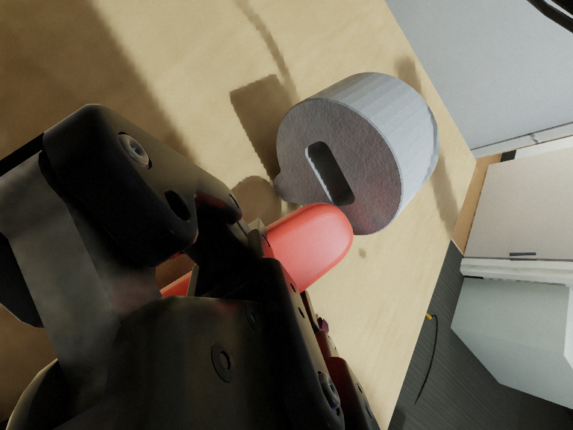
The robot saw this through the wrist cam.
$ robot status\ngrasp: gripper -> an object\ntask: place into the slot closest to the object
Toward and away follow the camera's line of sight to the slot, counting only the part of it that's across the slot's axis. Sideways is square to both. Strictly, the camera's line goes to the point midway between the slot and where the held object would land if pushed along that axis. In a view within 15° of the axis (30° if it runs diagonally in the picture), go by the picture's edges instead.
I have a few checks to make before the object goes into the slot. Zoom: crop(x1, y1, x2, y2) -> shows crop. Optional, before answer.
crop(270, 70, 520, 320)
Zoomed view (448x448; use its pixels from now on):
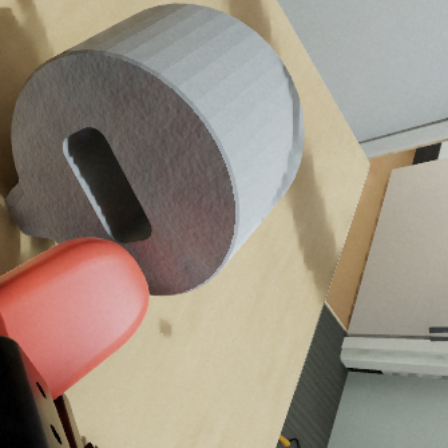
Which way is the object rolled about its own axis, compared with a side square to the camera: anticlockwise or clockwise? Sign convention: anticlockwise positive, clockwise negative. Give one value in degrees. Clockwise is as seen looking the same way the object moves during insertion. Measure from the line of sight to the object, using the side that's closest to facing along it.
-20
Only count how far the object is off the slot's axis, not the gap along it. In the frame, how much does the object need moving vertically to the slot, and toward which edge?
23 mm, toward the top edge
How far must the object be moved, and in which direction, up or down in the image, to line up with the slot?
23 mm up
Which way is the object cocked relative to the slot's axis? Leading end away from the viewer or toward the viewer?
toward
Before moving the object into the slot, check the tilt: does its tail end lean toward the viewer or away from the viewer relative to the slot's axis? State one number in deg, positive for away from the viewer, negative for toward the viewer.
+23
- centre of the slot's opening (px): [106, 188]
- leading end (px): [131, 265]
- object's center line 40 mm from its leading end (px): [22, 340]
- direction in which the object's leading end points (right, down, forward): [0.83, -0.55, 0.11]
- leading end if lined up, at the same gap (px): [91, 201]
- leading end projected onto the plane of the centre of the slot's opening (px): [145, 252]
